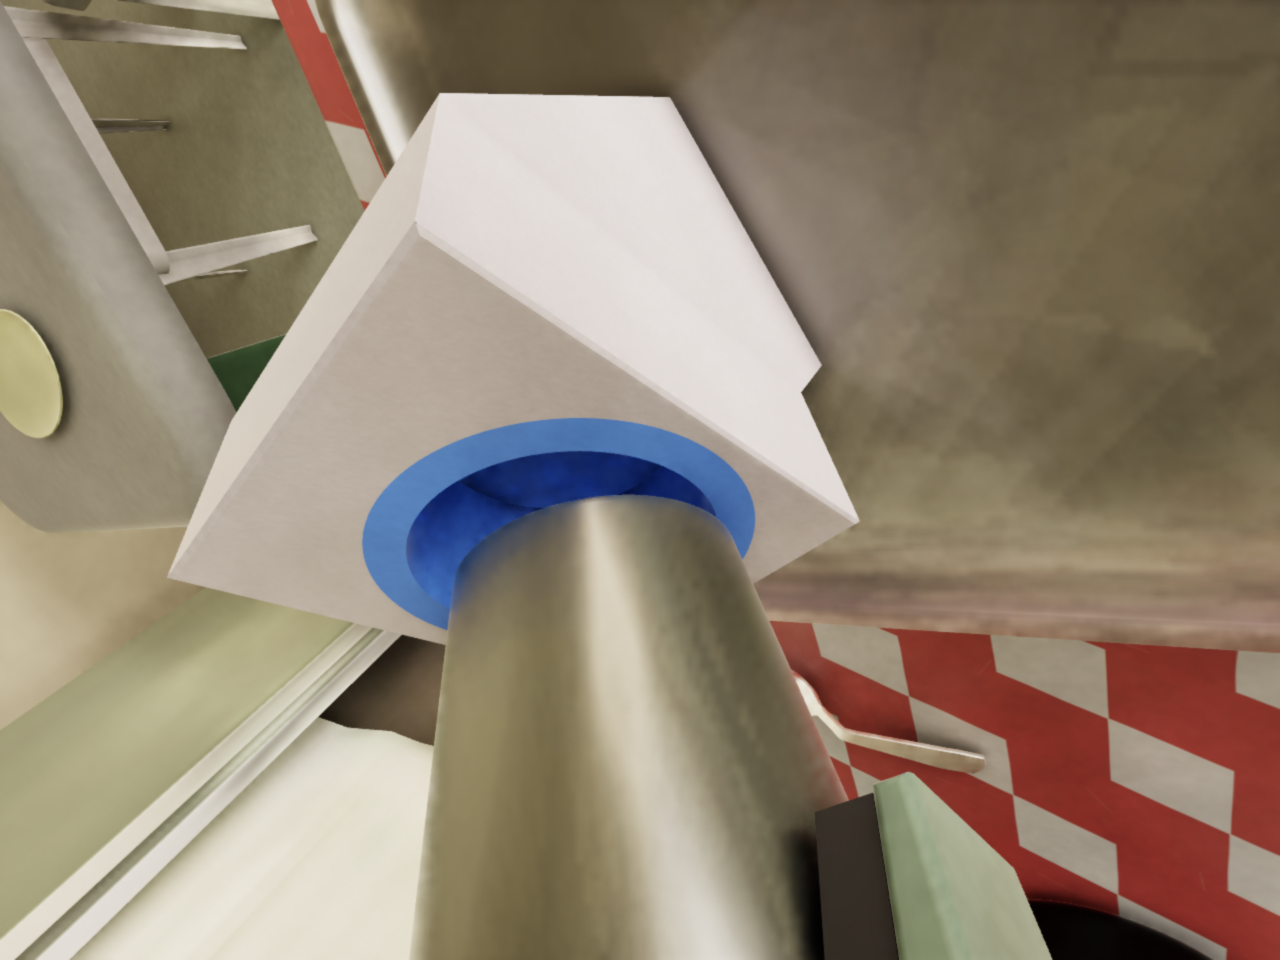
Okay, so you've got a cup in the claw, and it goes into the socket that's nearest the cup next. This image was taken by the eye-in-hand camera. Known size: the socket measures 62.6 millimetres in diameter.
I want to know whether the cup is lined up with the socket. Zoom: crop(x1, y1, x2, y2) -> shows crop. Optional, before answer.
crop(380, 230, 1110, 960)
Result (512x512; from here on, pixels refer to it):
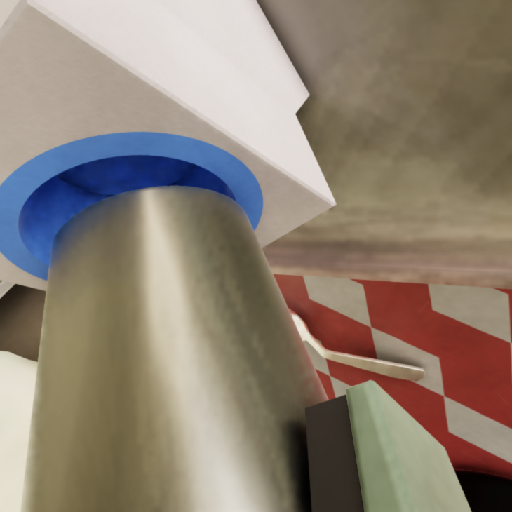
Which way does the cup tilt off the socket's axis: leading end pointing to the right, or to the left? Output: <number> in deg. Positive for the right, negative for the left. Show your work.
Leading end at (153, 244)
50 mm back along its center line: (186, 455)
If it were straight, that would be at (176, 455)
The difference has a component of 10.0 px to the right
At about 4.9 px/mm, that's 10.0 / 4.9 = 2.0 mm
Its rear end leans asin(2.0 / 50) = 2° that way, so its leading end points to the left
Answer: -2
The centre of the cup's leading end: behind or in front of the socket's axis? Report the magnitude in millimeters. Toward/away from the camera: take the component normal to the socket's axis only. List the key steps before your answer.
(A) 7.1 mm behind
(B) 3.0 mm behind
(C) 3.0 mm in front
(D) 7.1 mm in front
Leading end at (153, 244), socket at (132, 228)
Gap along the axis ≈ 7.8 mm
Pushed straight in, it lands at (150, 221)
Its miss has a component of 5.8 px toward the viewer
Scale that way ≈ 1.94 px/mm
Offset = 5.8 / 1.94 = 3.0 mm
Answer: C
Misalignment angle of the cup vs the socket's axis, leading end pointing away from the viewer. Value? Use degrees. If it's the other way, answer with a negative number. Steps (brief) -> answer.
If it were straight, the cup would be seen about 59° from end-on
It's seen about 61° from end-on
Its rear end leans 61 - 59 = 2° away from the viewer, so its leading end points toward the viewer
Answer: -2
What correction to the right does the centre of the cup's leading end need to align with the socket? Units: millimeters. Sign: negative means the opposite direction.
-5.5
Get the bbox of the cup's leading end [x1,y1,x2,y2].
[50, 184, 248, 287]
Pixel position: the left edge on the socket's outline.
(21, 240)
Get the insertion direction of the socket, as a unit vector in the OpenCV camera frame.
[-0.14, -0.76, 0.64]
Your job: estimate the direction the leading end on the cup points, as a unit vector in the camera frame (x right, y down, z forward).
[-0.18, -0.78, 0.60]
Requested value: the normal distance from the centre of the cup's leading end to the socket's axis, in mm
6.3 mm
